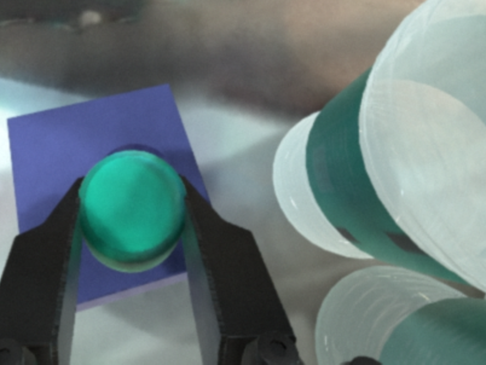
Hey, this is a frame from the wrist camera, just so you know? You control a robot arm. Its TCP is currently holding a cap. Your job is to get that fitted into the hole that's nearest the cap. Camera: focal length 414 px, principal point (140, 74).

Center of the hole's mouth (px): (135, 183)
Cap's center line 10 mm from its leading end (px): (132, 208)
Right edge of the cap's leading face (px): (182, 217)
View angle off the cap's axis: 14 deg
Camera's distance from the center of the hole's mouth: 16.0 cm
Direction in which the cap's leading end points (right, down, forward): [-0.04, 0.54, 0.84]
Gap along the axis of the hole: 23 mm
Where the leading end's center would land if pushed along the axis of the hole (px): (130, 233)
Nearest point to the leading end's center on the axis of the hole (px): (136, 161)

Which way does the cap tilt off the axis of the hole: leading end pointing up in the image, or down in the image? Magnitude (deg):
0 deg

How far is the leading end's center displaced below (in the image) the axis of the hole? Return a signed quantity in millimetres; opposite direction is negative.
18

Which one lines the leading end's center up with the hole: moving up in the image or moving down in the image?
Up
